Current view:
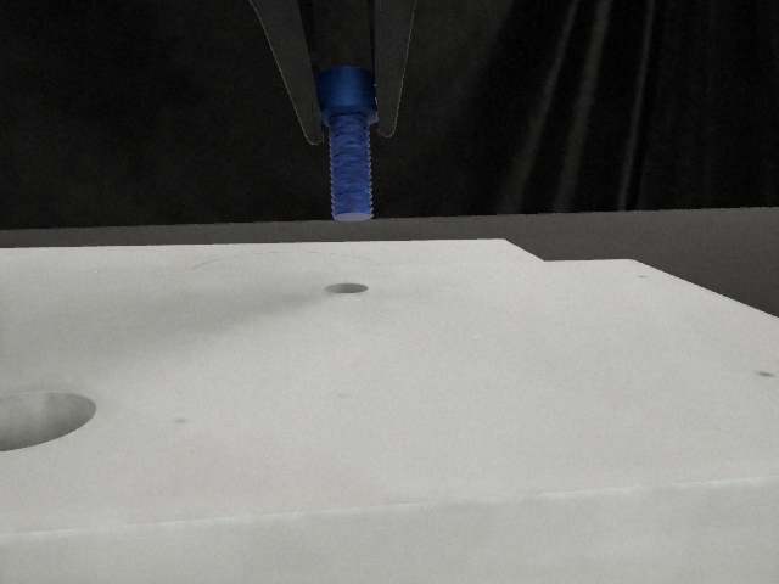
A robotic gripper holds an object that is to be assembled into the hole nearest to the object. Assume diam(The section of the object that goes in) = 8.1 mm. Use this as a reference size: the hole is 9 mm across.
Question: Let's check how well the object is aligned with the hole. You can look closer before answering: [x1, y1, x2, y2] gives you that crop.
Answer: [120, 10, 460, 350]
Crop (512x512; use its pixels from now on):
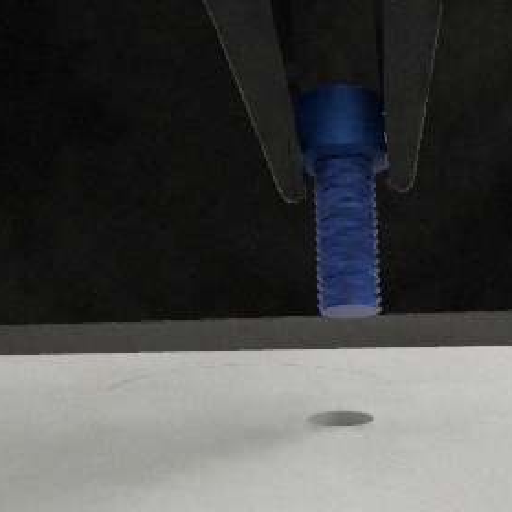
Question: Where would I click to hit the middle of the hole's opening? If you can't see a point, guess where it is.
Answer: (340,417)
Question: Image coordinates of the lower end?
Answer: (349,312)
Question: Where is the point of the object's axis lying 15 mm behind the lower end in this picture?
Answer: (345,200)
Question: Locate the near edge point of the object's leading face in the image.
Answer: (349,304)
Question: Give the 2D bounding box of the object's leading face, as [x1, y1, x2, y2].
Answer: [318, 304, 381, 319]
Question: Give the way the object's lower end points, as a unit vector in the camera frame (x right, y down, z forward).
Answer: [0.05, 0.99, -0.12]
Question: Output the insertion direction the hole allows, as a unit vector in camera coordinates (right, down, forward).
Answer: [-0.01, 0.97, 0.24]
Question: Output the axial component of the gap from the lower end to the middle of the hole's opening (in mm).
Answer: 15.2
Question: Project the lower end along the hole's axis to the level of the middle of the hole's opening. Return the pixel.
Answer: (350,425)
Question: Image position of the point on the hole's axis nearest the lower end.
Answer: (339,307)
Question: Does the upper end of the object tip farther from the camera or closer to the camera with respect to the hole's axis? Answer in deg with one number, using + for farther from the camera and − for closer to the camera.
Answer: +21
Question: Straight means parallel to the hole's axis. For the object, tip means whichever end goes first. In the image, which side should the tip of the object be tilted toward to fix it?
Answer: Left
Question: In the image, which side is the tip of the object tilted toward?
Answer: Right
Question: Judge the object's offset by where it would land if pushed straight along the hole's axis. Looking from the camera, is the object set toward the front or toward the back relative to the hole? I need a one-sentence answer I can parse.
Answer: It is set toward the front.
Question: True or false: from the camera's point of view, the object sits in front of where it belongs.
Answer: True
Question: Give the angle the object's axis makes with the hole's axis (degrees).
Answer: 21
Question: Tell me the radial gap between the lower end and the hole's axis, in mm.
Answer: 4.8
